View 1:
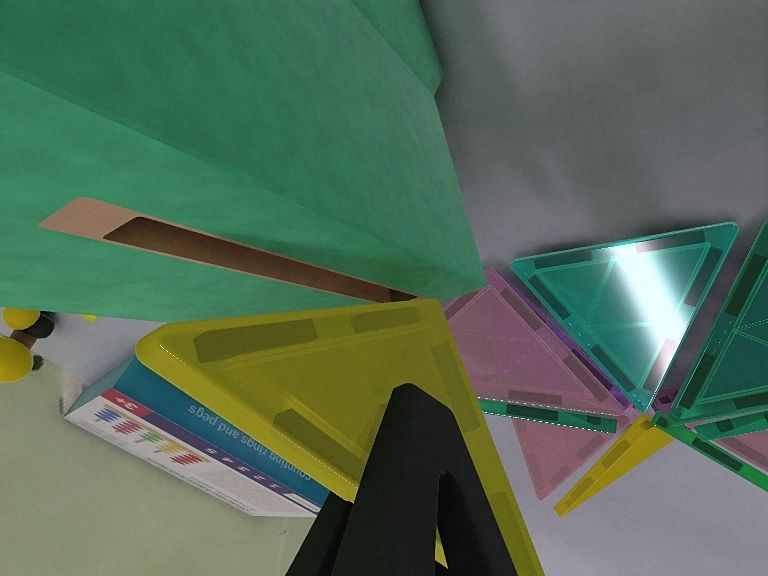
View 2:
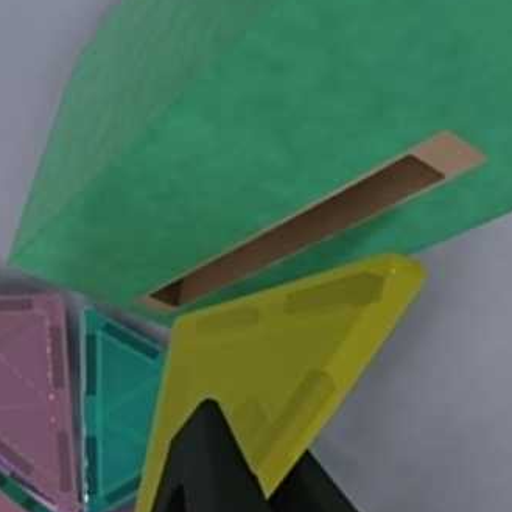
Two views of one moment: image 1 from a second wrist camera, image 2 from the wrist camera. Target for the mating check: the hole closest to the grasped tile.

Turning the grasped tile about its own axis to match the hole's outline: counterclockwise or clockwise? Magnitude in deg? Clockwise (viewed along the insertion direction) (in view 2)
clockwise, 5 deg
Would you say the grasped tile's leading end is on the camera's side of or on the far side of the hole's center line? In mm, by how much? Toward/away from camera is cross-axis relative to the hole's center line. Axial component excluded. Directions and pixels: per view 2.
far side, 2.2 mm
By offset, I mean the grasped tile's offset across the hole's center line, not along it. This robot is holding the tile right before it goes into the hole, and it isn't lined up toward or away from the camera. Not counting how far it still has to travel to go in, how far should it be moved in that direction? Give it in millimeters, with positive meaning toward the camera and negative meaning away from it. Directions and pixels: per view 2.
+2.2 mm
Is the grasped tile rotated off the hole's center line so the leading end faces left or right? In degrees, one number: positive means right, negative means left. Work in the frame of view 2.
1
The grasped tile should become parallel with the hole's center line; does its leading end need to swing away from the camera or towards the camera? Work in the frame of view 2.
away
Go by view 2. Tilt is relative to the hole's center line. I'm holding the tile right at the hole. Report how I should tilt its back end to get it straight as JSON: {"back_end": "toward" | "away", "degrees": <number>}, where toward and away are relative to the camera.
{"back_end": "toward", "degrees": 9}
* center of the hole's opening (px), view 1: [312, 277]
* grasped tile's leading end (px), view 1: [335, 311]
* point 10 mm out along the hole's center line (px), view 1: [322, 331]
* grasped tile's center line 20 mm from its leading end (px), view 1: [373, 423]
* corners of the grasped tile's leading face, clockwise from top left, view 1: [132, 338], [158, 322], [437, 297], [418, 305]
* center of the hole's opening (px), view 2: [266, 249]
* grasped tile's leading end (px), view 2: [270, 295]
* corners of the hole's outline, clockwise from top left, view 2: [146, 295], [410, 153], [447, 176], [176, 307]
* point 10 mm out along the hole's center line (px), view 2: [257, 305]
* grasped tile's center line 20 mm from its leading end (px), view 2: [249, 416]
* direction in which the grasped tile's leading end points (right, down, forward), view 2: [0.20, -0.93, 0.31]
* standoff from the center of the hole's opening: 7.1 mm
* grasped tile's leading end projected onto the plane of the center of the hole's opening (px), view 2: [276, 257]
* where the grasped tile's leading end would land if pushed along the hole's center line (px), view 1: [327, 273]
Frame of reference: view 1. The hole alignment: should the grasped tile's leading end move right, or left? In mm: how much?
left, 2.8 mm
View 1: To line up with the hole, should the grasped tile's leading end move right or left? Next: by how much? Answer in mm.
left, 2.8 mm
